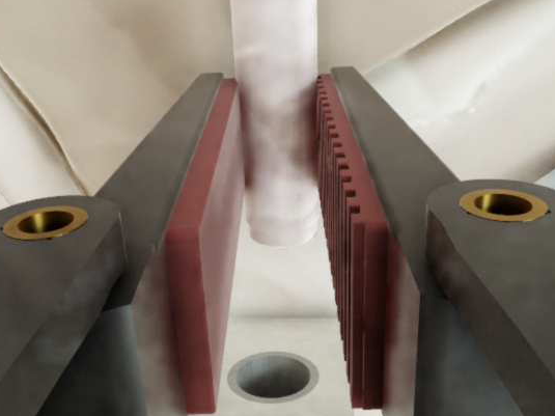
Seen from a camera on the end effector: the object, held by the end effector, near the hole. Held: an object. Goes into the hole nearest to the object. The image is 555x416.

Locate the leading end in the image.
[283, 232]
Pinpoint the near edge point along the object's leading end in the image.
[284, 248]
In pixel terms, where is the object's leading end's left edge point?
[249, 233]
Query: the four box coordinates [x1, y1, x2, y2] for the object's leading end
[249, 217, 316, 248]
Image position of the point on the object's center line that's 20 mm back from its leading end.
[279, 139]
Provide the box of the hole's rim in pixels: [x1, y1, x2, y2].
[235, 355, 310, 398]
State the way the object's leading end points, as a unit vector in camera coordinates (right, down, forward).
[0.05, 0.90, 0.43]
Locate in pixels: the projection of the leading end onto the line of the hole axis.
[266, 232]
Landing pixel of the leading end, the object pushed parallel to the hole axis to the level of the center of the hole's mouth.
[288, 375]
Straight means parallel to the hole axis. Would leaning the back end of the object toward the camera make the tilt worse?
Yes
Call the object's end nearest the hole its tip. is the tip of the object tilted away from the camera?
yes
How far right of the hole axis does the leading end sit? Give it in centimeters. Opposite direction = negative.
0.3
